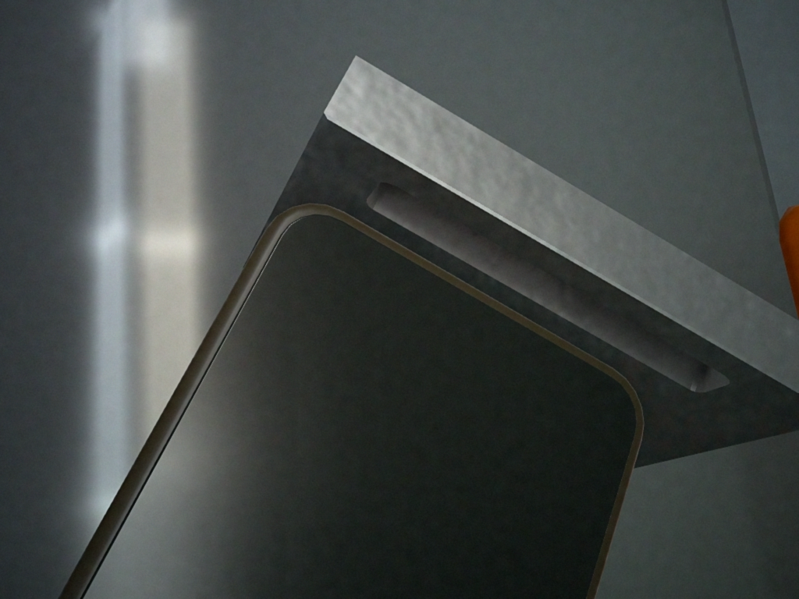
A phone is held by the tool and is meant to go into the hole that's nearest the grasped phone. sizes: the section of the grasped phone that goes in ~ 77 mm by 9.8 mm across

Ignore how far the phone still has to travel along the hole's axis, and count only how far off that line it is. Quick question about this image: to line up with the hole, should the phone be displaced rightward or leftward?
It should be displaced rightward.

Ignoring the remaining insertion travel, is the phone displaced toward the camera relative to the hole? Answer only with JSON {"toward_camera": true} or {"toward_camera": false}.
{"toward_camera": true}

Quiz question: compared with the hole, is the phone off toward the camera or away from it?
Toward it
